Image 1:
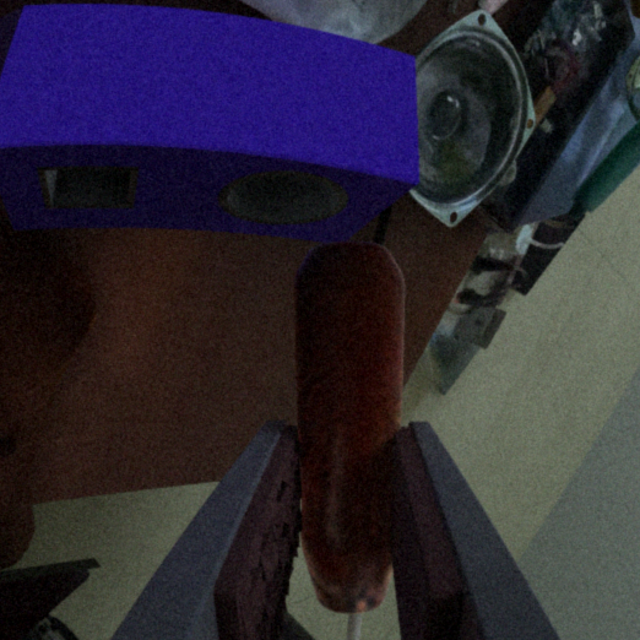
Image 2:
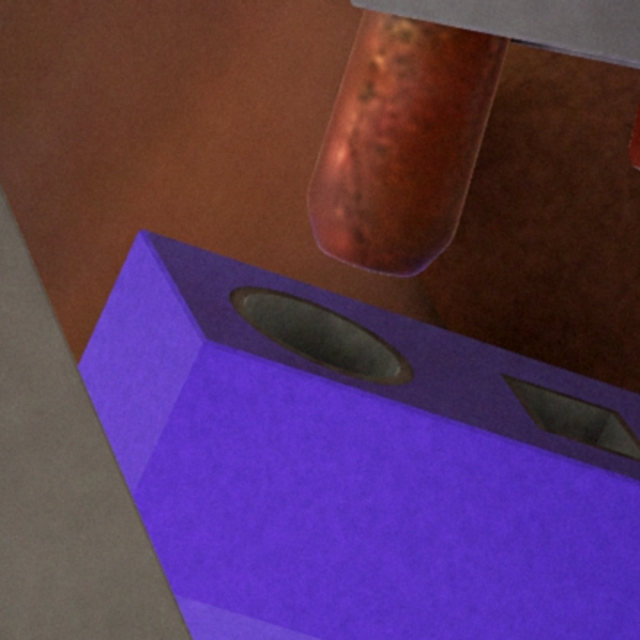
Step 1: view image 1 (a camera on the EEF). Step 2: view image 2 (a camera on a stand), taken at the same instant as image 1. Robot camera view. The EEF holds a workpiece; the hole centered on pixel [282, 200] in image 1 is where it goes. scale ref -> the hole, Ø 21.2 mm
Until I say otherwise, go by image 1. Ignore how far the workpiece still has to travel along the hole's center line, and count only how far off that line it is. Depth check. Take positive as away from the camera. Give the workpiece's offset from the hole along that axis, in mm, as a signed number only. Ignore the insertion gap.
-14.8
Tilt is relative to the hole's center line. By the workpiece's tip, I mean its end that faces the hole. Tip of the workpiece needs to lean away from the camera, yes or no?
Yes
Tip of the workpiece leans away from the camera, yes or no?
No
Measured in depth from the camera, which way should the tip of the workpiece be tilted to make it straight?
Away from the camera
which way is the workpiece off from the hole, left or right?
right
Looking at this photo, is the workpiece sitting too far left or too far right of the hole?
It's sitting too far right.
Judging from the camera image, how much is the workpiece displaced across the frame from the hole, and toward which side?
11.9 mm toward the right
